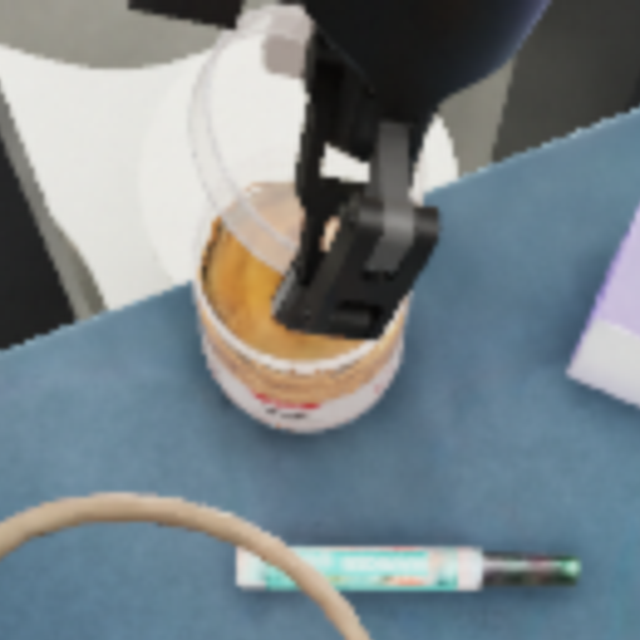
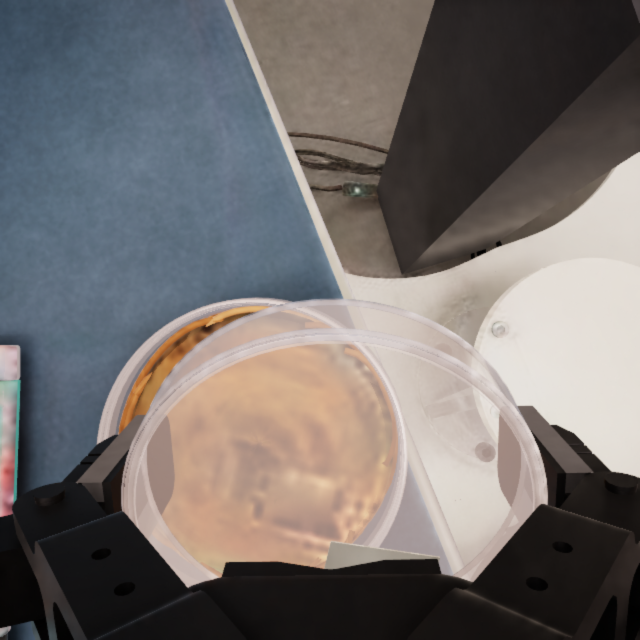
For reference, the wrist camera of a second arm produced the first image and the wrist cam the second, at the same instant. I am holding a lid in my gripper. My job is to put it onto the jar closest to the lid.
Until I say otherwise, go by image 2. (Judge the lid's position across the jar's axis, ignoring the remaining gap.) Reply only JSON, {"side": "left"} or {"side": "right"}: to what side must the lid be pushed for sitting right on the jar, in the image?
{"side": "left"}
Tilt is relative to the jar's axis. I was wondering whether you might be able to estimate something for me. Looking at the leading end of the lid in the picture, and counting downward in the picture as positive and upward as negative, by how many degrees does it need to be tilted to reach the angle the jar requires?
+27°
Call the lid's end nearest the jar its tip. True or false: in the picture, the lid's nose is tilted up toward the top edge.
True
